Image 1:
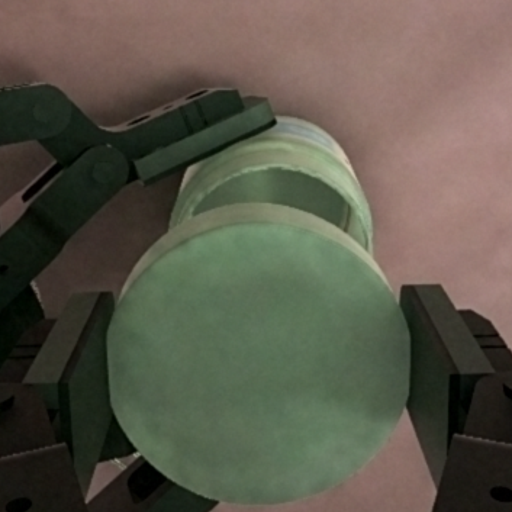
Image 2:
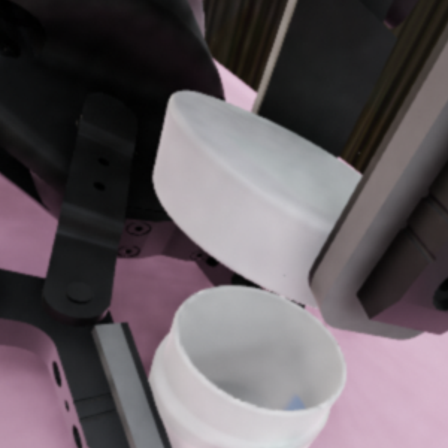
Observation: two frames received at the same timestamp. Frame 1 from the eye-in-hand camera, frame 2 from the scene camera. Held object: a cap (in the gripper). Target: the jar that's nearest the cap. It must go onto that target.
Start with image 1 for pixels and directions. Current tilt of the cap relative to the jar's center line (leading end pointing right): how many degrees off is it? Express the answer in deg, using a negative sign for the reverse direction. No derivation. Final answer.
0

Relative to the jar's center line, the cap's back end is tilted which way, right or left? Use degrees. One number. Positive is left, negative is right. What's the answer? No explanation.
0

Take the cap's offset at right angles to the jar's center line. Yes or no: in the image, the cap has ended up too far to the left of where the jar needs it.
Yes

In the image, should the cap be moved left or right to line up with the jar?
Right

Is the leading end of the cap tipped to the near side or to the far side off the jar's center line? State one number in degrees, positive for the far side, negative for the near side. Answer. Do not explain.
+1

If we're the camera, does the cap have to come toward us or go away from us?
toward us

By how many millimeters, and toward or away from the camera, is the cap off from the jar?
4.0 mm away from the camera.
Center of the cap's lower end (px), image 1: x=256, y=337
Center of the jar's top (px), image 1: x=270, y=259
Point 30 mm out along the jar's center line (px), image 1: x=274, y=318
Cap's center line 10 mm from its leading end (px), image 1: x=256, y=362
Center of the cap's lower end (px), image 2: x=299, y=234
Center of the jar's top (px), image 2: x=271, y=340
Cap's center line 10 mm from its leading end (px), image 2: x=319, y=191
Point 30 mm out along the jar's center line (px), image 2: x=320, y=246
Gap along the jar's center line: 29.4 mm
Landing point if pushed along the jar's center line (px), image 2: x=254, y=329
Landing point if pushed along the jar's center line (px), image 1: x=255, y=277
